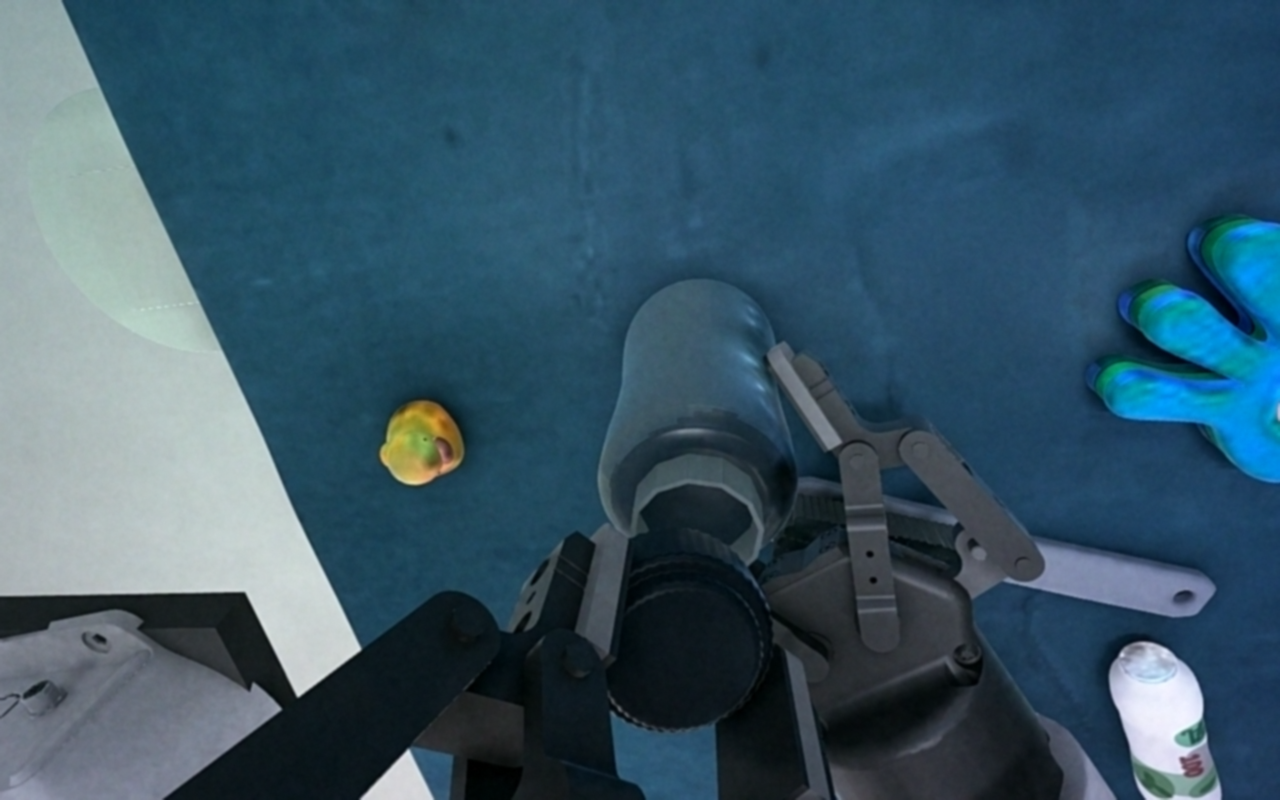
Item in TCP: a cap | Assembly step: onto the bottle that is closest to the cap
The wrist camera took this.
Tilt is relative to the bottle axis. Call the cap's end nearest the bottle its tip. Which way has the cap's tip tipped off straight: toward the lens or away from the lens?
Away from the lens, by 18°.
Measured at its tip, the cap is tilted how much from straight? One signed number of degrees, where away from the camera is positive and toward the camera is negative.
+18°
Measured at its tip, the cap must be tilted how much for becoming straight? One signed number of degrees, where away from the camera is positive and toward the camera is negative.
-18°
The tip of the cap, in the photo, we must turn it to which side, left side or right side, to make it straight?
right
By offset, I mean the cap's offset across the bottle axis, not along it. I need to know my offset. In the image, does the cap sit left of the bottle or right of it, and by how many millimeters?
Left of it, 5 mm
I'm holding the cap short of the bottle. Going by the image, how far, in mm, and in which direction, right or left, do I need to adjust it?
5 mm, right
